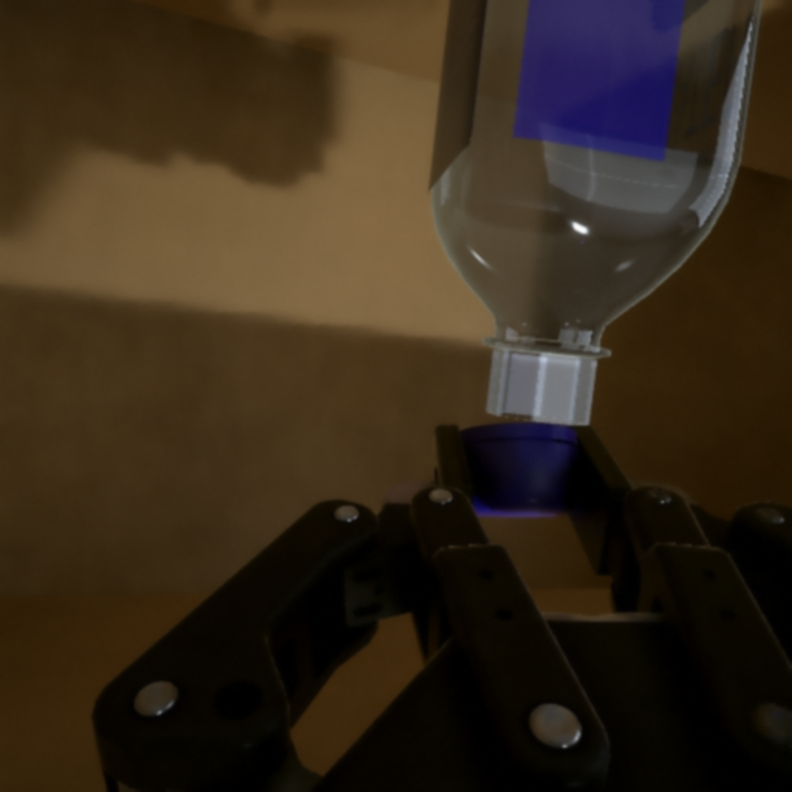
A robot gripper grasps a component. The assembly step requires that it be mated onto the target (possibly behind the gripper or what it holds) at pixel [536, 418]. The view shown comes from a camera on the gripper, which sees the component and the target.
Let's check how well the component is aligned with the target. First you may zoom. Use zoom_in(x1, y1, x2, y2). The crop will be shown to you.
zoom_in(390, 320, 640, 570)
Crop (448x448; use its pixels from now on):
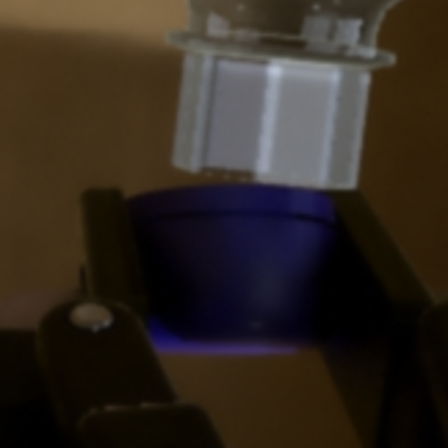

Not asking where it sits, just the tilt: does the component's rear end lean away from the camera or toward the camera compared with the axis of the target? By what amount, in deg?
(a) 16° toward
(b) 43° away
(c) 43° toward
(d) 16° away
a

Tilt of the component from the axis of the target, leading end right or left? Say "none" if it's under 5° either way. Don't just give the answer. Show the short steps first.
Leading end at (222, 206)
20 mm back along its center line: (227, 348)
If it were straight, that would be at (206, 344)
The difference has a component of 22.4 px right
At about 7.18 px/mm, that's 22.4 / 7.18 = 3.1 mm
Its rear end leans asin(3.1 / 20) = 9° that way, so its leading end points left
Answer: Left
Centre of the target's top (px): (261, 176)
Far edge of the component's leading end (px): (226, 225)
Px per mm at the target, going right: 7.2
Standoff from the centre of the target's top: 5.0 mm
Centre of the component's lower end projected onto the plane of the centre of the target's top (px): (226, 172)
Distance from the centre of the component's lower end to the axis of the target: 4.9 mm
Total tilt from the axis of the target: 18°
